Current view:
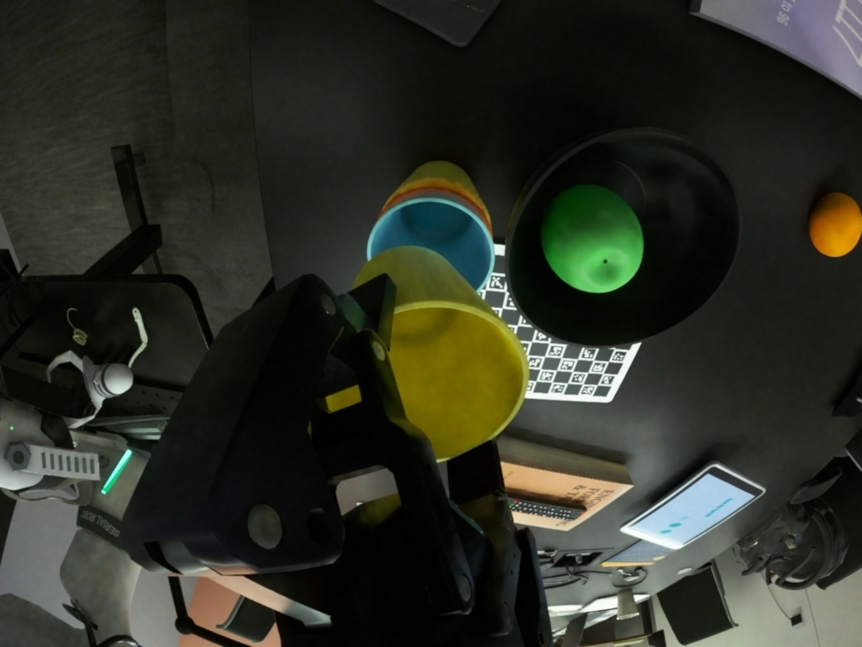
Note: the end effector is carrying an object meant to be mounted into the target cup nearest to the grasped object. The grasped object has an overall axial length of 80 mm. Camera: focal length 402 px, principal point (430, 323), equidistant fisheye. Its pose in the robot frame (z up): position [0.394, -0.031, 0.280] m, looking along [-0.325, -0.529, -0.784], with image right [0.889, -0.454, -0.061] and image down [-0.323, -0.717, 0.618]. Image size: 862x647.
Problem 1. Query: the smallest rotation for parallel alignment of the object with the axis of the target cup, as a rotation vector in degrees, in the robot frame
[1, -14, 0]

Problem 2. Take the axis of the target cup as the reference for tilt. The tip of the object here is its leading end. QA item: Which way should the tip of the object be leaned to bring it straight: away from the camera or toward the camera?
The tip should be leaned 9° toward the camera.

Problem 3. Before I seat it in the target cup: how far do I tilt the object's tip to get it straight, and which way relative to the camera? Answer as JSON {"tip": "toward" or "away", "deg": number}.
{"tip": "toward", "deg": 9}

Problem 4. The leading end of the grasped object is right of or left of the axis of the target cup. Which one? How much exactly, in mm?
Left, 10 mm

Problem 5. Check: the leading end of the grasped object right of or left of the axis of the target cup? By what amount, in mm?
Left, 10 mm

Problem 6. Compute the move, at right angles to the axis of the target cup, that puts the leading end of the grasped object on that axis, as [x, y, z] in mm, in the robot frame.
[10.0, -2.7, 0.0]

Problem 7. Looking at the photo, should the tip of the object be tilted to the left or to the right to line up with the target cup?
To the right.

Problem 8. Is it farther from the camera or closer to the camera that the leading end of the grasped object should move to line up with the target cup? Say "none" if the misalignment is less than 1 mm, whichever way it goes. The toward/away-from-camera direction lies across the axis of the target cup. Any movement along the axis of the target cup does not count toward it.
Closer

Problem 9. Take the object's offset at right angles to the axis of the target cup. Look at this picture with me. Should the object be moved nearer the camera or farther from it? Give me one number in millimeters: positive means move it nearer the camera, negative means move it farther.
+4 mm

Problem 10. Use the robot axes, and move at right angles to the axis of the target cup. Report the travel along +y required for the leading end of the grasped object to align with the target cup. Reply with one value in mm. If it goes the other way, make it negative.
-3

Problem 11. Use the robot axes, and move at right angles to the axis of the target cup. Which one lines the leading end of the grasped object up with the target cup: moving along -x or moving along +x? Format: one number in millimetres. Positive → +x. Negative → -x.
10

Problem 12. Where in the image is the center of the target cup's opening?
(430, 258)

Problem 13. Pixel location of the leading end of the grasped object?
(406, 296)

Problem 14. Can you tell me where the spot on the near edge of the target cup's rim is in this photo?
(440, 202)

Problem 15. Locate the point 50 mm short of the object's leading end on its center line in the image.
(417, 349)

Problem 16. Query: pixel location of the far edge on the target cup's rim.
(421, 306)

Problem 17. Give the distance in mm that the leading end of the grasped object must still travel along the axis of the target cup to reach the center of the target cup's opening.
38 mm

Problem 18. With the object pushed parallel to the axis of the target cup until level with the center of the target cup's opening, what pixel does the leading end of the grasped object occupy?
(413, 260)

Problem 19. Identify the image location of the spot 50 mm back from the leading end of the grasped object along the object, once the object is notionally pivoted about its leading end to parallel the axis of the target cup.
(394, 361)
